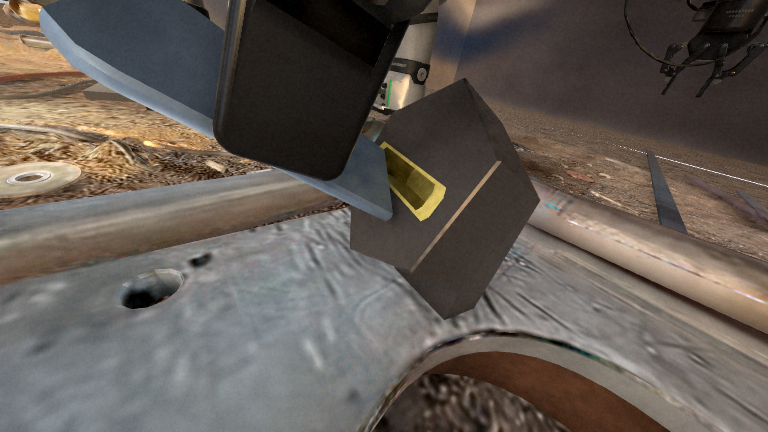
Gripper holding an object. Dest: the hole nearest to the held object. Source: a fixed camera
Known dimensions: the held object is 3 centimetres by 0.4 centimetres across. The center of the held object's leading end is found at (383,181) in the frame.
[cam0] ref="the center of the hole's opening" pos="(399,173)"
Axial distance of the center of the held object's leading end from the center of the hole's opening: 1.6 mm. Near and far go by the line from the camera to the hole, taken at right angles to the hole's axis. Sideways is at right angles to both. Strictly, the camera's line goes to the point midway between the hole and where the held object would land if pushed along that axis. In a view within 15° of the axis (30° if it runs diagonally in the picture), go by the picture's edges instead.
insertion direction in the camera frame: [0.75, 0.31, 0.58]
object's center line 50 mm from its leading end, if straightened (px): (191,80)
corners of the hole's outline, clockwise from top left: (385,145), (437,186), (417,212), (373,165)
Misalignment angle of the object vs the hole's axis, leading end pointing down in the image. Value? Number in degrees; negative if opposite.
4
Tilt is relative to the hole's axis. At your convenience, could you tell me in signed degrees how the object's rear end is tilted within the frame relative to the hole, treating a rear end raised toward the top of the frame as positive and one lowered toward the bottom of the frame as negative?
+4°
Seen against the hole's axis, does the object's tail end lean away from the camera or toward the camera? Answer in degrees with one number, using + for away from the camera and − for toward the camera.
-1
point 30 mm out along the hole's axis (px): (308,120)
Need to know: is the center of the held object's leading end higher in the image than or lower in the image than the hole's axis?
lower
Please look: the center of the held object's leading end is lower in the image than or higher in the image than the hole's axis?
lower
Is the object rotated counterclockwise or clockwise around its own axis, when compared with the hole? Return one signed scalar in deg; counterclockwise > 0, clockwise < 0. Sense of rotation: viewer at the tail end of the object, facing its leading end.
-25
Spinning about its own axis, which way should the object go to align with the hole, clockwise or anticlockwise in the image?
It should go anticlockwise.
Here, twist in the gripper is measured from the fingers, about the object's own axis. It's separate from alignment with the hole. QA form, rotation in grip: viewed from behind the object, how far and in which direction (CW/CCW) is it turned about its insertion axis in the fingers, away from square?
18° CW
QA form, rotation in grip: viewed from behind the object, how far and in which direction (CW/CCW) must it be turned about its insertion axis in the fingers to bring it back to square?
18° CCW
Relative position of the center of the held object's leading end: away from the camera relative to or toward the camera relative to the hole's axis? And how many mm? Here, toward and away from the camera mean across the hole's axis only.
away, 3.1 mm
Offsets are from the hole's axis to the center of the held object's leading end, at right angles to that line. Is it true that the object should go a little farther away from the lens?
No
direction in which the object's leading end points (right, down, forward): [0.71, 0.35, 0.60]
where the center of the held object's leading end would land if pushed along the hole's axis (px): (387,183)
